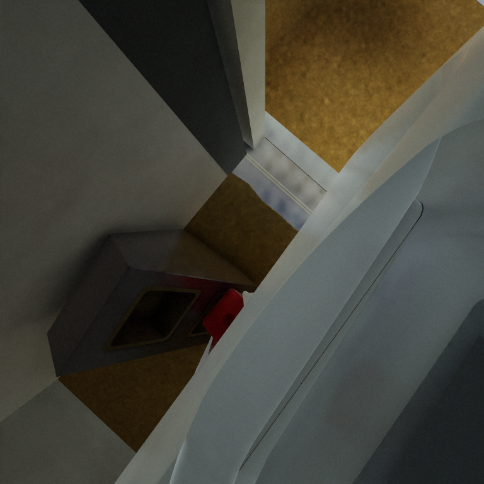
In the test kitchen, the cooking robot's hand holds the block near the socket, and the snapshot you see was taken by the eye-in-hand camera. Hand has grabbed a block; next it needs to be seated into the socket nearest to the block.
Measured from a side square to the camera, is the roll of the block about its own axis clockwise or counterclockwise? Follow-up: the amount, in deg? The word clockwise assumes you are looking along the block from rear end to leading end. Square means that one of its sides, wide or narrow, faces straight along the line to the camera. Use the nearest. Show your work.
Across its leading end, its midline runs from (211, 324) to (238, 292)
Square to the camera, that would run from (209, 323) to (240, 293)
So it's rolled about 12° counterclockwise
=> counterclockwise, 12 degrees
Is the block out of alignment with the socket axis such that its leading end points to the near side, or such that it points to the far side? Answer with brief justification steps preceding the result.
Leading end at (225, 308)
10 mm back along its center line: (233, 316)
If it were straight, that would be at (233, 317)
The difference has a component of 0.3 px to the near side
At about 0.49 px/mm, that's 0.3 / 0.49 = 0.6 mm
Its rear end leans asin(0.6 / 10) = 3° that way, so its leading end points to the far side
=> far side
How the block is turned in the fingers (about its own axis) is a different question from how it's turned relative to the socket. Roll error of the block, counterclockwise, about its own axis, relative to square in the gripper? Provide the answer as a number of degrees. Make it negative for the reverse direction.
-6
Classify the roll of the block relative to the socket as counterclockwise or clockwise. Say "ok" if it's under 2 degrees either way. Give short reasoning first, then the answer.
Across its leading end, its midline runs from (211, 324) to (238, 292)
Matched to the socket, that would run from (213, 324) to (236, 291)
So it's rolled about 13° clockwise
=> clockwise
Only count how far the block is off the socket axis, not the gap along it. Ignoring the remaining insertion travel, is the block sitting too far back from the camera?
No.
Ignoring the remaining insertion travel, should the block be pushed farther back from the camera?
Yes.
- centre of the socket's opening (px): (219, 313)
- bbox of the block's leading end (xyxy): [199, 286, 246, 326]
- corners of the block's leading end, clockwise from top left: (229, 286), (246, 297), (221, 326), (199, 320)
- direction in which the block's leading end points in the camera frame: [-0.64, -0.50, 0.59]
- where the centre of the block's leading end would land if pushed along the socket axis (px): (221, 303)
